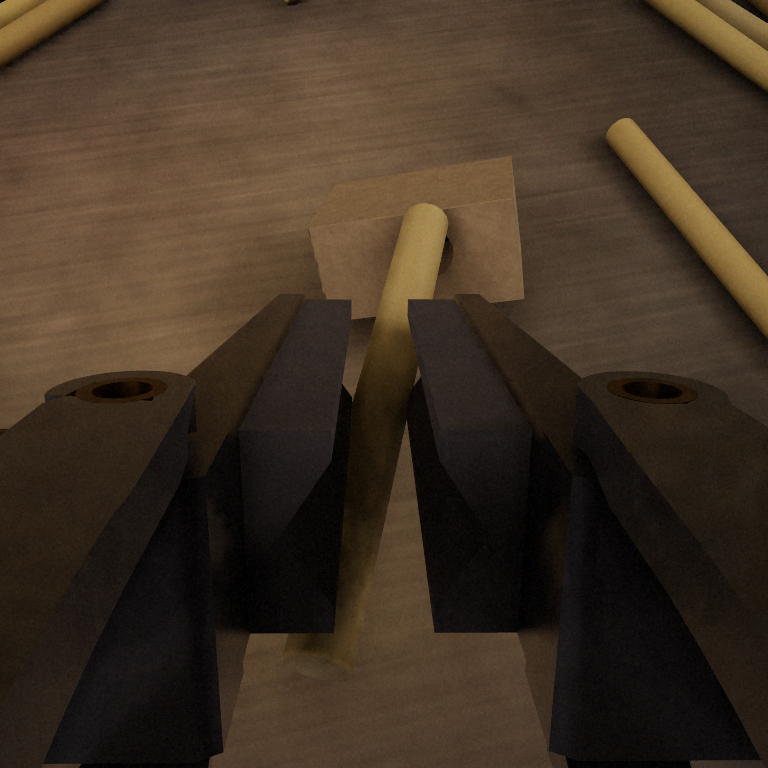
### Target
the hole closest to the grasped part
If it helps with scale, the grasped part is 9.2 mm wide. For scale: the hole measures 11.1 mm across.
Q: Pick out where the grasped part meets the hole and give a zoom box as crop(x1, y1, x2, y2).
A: crop(300, 70, 560, 330)
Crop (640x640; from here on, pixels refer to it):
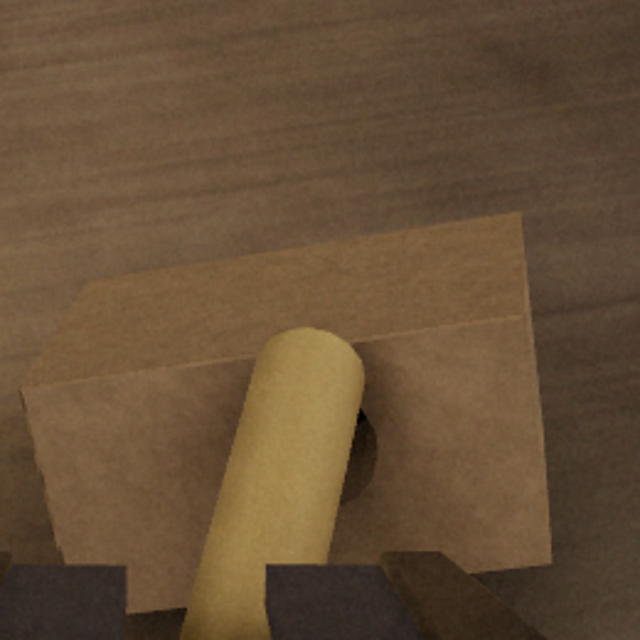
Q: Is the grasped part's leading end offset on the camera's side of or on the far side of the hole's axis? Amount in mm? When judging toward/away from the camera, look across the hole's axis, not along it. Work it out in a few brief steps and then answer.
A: Leading end at [310, 370], hole at [314, 451]
Gap along the axis ≈ 2.6 mm
Pushed straight in, it lands at [313, 361]
Its miss has a component of 88.1 px towards the camera
Scale that way ≈ 11.1 px/mm
Offset = 88.1 / 11.1 = 7.9 mm
=> camera's side, 7.9 mm
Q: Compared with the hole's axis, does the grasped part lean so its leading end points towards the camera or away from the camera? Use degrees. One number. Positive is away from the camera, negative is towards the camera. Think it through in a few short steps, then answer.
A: Leading end at [310, 370]
30 mm back along its center line: [249, 622]
If it were straight, that would be at [274, 510]
The difference has a component of 124.2 px away from the camera
At about 12.65 px/mm, that's 124.2 / 12.65 = 9.8 mm
Its tail end leans asin(9.8 / 30) = 19° that way, so its leading end points towards the camera
=> -19
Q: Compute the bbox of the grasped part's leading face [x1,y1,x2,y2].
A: [255, 324, 366, 415]
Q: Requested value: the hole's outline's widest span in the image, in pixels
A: 129 px
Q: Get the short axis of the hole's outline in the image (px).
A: 120 px
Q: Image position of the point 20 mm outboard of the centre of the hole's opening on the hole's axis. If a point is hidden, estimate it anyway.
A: [292, 545]
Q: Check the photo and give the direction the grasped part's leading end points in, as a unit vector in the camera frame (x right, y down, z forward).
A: [0.19, -0.76, 0.63]
